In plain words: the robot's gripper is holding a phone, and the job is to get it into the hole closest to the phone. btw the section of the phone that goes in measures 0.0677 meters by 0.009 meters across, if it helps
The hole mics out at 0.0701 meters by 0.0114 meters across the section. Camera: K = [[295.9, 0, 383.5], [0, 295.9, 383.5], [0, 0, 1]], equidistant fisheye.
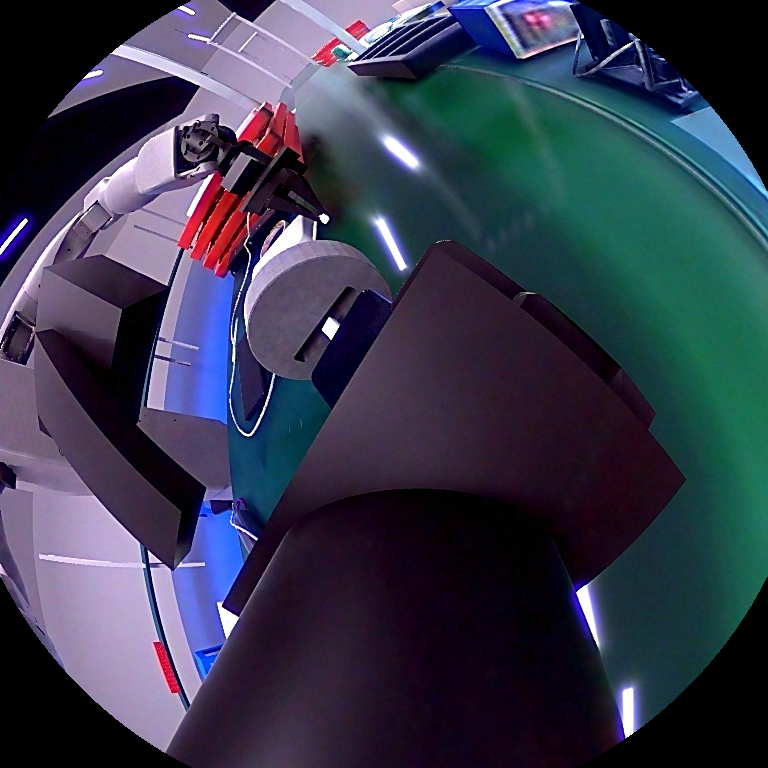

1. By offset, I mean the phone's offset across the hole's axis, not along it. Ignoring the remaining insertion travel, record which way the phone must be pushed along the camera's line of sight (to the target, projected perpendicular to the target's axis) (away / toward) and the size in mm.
Away, 3 mm
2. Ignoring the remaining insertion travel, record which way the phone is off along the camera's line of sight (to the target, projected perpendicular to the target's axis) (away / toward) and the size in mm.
Toward, 3 mm
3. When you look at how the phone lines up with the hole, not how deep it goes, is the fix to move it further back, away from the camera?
Yes
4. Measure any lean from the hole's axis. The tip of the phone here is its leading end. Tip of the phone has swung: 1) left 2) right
1
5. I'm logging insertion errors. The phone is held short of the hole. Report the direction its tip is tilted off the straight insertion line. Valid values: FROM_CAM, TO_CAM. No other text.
FROM_CAM
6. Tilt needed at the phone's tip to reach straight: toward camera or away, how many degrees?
Toward, 3.1°
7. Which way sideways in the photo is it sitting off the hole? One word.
right
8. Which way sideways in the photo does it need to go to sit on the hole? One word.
left
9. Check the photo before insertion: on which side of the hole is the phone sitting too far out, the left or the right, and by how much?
The right, 3 mm
